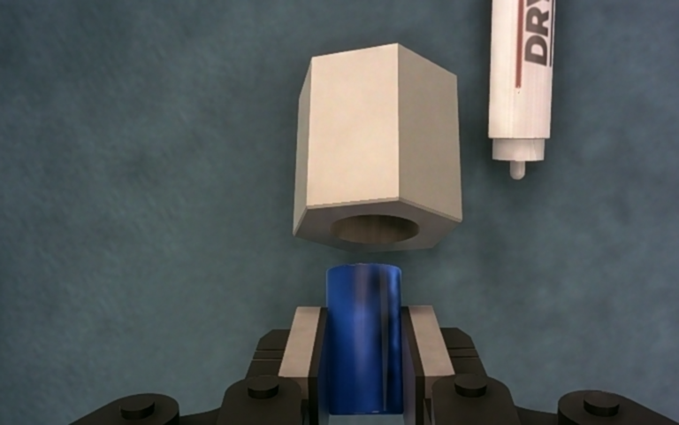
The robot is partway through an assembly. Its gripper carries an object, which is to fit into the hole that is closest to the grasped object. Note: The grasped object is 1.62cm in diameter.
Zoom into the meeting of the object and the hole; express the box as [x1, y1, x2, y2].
[230, 95, 560, 425]
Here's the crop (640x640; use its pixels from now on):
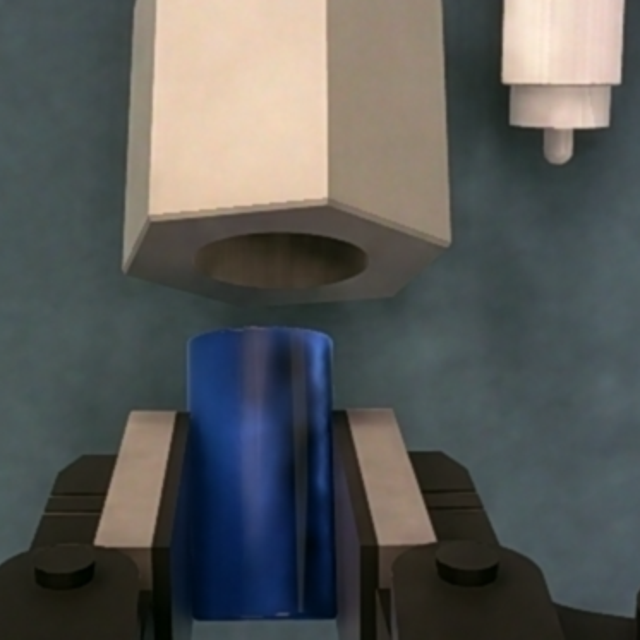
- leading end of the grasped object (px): (259, 340)
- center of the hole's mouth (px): (280, 262)
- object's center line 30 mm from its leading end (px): (264, 618)
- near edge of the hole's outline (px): (281, 232)
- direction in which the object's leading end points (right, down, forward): [-0.01, -0.96, 0.27]
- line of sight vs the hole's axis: 72°
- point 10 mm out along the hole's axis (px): (280, 352)
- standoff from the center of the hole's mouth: 6 mm
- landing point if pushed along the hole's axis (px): (260, 289)
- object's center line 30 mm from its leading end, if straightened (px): (256, 617)
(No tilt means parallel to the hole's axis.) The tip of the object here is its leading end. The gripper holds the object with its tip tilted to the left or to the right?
The tip is tilted to the left.
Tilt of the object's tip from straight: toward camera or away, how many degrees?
Toward, 4°
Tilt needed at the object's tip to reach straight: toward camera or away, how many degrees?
Away, 4°
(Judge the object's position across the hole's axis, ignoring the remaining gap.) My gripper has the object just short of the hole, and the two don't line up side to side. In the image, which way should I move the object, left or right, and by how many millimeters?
Right, 2 mm
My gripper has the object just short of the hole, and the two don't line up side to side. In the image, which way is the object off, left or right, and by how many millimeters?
Left, 2 mm
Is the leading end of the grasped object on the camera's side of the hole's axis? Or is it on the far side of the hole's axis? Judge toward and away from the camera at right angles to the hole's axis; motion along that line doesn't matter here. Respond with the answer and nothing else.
far side
